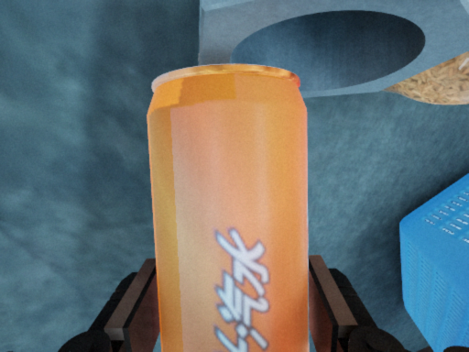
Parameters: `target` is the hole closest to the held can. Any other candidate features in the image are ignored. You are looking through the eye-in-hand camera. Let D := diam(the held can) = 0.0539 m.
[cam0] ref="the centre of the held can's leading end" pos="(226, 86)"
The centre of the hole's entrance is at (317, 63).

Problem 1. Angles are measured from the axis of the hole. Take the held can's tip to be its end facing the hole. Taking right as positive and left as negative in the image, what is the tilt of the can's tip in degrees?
-3°
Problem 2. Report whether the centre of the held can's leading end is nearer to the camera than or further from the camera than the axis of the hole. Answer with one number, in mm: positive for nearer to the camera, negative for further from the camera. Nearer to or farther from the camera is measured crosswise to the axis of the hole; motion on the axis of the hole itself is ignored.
-6.0
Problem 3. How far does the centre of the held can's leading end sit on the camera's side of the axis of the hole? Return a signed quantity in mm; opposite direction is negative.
-6.0
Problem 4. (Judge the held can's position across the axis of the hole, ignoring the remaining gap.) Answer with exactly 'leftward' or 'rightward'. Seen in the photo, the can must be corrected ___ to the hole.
rightward
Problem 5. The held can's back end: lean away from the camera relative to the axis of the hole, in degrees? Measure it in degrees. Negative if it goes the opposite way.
+6
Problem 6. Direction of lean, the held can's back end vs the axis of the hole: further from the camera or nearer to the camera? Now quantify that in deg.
Further, 6°
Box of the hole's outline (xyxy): [229, 10, 425, 91]
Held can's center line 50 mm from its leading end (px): (231, 227)
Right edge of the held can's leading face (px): (299, 81)
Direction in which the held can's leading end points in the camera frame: [-0.03, -1.00, -0.09]
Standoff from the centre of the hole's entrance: 4.5 mm
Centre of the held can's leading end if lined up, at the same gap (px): (317, 78)
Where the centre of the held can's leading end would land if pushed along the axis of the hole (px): (226, 73)
